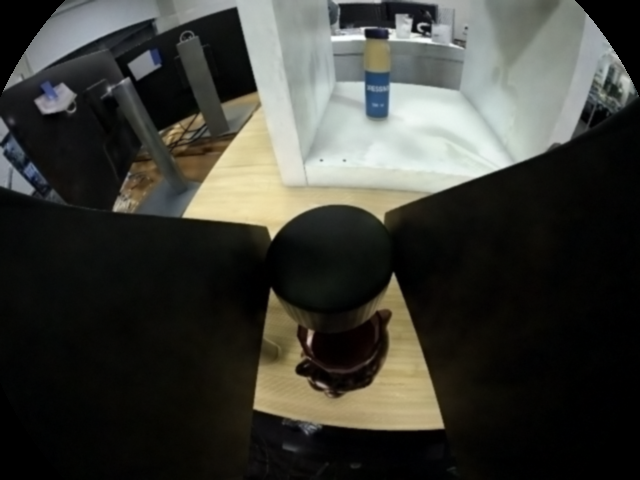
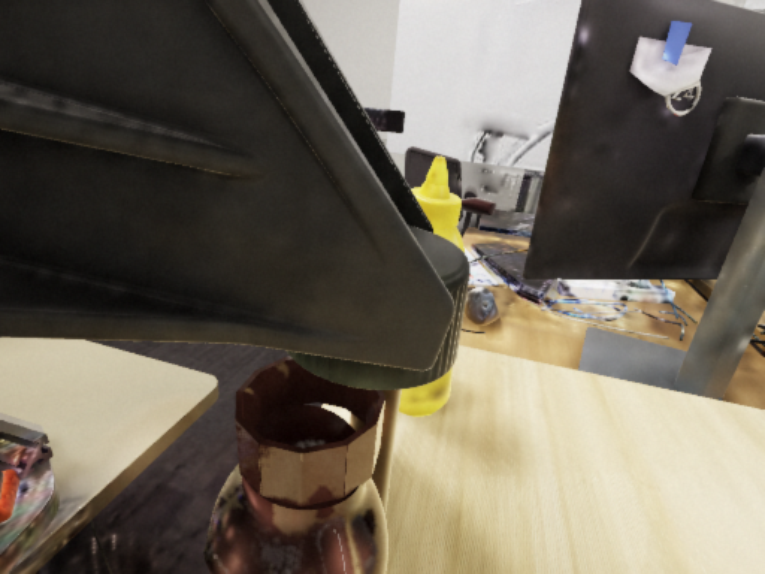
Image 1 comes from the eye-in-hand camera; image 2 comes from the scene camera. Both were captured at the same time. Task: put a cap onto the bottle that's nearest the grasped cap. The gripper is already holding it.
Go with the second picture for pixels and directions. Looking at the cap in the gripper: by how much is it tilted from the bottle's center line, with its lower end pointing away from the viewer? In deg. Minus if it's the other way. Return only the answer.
0
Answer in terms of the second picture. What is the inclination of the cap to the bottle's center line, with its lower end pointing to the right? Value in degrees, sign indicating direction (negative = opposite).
1
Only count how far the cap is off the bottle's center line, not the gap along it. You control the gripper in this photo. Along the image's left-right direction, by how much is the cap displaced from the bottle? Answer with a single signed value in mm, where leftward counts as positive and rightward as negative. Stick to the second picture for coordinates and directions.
-12.7 mm
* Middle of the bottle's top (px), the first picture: [339, 327]
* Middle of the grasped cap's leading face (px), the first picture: [332, 279]
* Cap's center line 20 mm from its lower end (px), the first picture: [327, 247]
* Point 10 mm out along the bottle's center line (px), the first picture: [338, 320]
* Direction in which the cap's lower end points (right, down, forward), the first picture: [0.10, 0.57, 0.81]
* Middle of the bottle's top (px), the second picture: [312, 394]
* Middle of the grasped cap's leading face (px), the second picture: [372, 332]
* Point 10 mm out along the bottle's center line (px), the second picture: [313, 358]
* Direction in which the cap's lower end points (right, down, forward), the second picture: [-0.07, 0.91, 0.40]
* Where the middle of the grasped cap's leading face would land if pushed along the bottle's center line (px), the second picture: [367, 398]
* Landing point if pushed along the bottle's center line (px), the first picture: [334, 298]
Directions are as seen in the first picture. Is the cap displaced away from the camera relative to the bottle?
Yes
